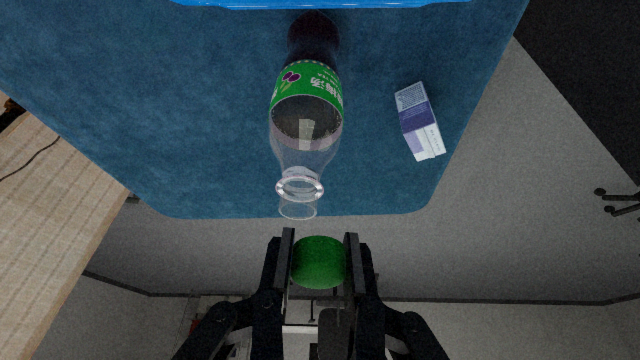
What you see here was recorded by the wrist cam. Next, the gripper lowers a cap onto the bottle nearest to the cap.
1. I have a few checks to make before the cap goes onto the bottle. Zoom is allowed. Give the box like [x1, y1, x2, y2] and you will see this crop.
[250, 180, 390, 320]
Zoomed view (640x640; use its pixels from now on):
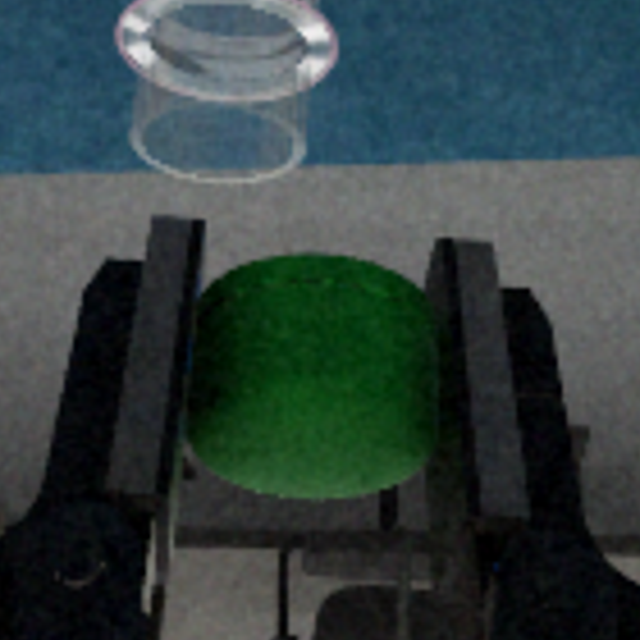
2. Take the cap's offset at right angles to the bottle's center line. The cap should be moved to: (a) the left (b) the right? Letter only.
a
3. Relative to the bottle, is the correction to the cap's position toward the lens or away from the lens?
Away from the lens
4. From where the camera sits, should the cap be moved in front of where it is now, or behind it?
behind
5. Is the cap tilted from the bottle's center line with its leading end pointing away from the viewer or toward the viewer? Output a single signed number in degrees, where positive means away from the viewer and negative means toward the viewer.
11
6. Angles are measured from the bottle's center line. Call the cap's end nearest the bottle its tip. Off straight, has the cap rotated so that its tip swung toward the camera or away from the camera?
Away from the camera
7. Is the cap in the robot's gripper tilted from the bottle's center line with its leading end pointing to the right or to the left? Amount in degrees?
0°
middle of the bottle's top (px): (217, 145)
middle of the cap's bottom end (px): (314, 321)
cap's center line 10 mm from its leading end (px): (312, 394)
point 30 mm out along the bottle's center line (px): (197, 355)
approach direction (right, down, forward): [0.03, -0.82, 0.58]
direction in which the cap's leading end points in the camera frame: [0.02, -0.69, 0.72]
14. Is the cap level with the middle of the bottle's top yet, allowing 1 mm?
no
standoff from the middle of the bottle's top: 0.0258 m
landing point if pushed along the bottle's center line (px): (321, 141)
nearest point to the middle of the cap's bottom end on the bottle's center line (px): (200, 323)
